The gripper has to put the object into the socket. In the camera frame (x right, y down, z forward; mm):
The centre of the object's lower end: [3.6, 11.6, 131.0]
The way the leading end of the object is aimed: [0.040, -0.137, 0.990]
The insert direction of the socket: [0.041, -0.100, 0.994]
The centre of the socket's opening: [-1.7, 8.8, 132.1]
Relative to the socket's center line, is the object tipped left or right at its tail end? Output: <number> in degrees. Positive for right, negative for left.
0

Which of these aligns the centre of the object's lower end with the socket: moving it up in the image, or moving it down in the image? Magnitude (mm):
up, 2.7 mm

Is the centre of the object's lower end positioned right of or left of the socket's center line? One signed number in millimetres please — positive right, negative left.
5.3

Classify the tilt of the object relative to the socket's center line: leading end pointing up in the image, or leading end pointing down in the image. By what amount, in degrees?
up, 2 degrees
